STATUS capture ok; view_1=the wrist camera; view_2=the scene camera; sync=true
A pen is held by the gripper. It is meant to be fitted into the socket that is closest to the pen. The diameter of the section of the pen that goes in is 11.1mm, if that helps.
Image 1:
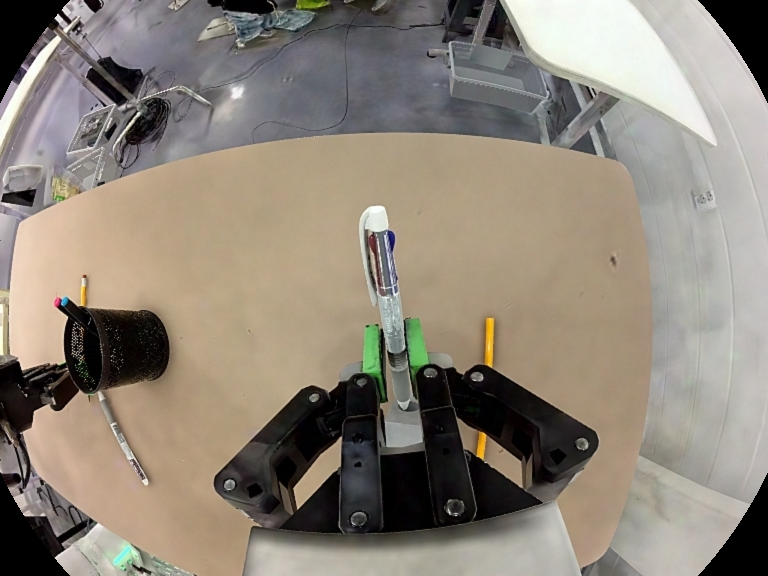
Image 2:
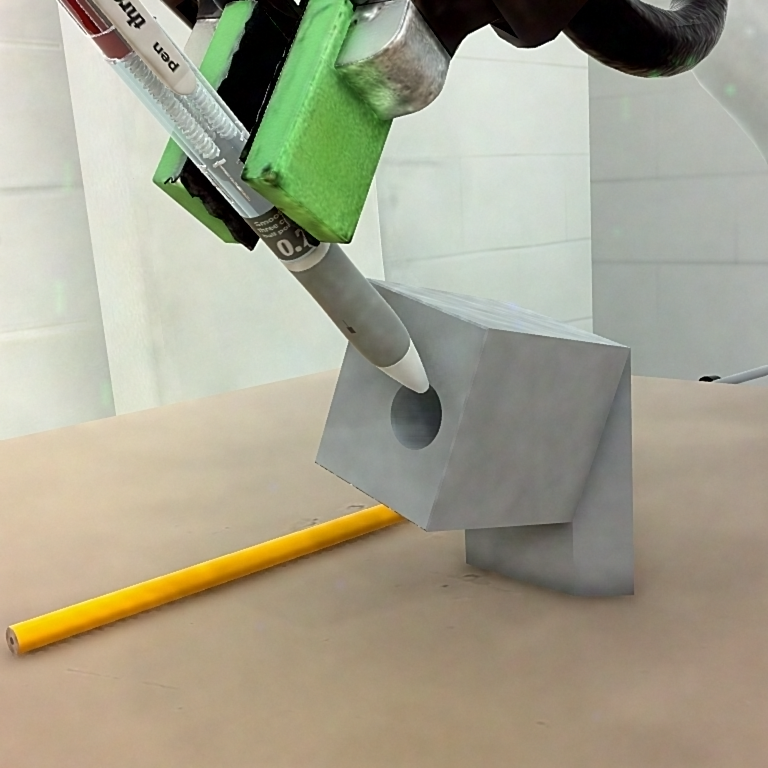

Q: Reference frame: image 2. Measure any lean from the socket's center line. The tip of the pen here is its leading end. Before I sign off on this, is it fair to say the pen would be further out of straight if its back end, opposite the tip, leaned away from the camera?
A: No

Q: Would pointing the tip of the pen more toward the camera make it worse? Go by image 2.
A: No

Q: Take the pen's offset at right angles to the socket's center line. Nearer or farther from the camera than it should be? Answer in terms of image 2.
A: nearer

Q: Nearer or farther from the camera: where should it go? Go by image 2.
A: farther

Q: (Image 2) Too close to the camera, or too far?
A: Too close.

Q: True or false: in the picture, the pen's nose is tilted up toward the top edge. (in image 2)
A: False

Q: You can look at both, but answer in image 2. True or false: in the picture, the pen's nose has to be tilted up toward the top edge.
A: True

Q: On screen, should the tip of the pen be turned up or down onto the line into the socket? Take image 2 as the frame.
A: up

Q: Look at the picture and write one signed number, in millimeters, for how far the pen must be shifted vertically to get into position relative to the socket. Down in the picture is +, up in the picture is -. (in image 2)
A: +6 mm

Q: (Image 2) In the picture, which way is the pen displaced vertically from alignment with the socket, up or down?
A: Up
